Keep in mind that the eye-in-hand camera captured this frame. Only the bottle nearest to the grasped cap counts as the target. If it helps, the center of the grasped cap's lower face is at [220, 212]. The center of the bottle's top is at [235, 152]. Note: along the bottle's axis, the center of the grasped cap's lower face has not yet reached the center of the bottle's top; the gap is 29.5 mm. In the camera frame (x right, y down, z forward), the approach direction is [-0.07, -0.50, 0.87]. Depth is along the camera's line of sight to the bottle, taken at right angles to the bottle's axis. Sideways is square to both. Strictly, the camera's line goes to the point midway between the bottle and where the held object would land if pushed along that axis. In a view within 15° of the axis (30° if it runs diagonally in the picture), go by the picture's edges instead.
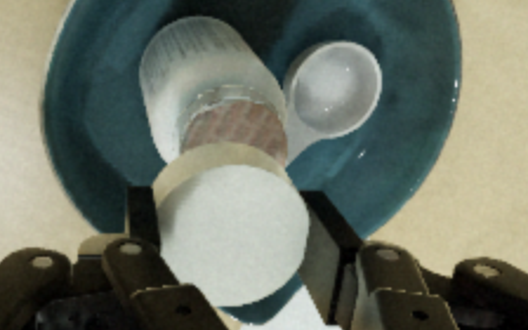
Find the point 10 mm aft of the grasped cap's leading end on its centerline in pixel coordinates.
[225, 228]
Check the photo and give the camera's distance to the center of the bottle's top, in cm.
20.2 cm
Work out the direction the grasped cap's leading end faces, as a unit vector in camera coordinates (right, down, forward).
[-0.02, -0.41, 0.91]
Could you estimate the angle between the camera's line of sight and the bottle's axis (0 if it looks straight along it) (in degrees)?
29
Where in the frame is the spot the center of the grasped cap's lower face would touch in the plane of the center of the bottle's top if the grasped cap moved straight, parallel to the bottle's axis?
[203, 166]
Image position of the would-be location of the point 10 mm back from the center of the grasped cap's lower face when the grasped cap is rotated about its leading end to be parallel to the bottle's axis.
[227, 231]
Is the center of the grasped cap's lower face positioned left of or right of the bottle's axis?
Left
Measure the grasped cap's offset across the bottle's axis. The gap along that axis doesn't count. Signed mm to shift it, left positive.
-12 mm
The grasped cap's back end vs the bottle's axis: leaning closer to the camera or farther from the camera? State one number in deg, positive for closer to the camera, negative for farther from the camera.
+6
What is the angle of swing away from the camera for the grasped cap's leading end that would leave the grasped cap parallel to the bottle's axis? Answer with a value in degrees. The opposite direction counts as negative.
-6
